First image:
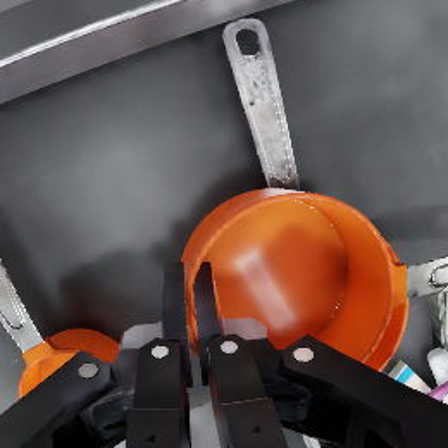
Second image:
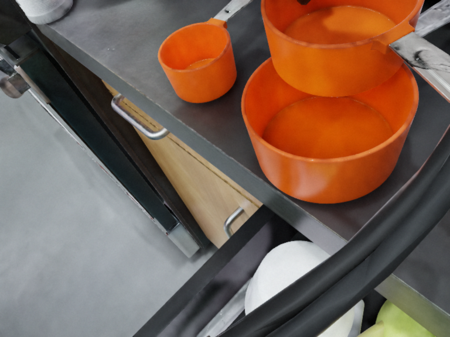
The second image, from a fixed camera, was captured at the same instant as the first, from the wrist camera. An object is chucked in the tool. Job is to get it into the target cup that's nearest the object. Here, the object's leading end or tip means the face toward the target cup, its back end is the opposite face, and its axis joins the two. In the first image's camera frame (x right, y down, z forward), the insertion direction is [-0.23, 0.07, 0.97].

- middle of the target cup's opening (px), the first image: x=314, y=316
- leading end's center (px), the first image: x=268, y=277
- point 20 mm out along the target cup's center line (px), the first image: x=330, y=332
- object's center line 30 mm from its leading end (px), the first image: x=293, y=299
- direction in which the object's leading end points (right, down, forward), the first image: [-0.28, 0.04, 0.96]
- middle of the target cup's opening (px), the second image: x=324, y=92
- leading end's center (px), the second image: x=336, y=48
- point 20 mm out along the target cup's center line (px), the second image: x=324, y=62
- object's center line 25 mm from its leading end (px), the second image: x=338, y=9
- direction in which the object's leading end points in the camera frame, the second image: [0.23, 0.50, 0.84]
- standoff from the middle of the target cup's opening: 0.0047 m
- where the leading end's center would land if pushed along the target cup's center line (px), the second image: x=336, y=55
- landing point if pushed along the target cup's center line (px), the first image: x=266, y=274
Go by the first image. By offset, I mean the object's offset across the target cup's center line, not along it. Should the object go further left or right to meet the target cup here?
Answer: right
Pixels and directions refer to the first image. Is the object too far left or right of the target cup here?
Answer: left
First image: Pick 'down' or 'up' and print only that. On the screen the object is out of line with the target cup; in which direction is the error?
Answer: up
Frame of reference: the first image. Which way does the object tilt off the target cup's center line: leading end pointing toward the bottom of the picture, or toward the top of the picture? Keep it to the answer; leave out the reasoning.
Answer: up
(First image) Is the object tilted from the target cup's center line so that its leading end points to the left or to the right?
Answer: left
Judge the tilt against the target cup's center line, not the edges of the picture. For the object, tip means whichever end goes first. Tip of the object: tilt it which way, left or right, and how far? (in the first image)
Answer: 3° to the right
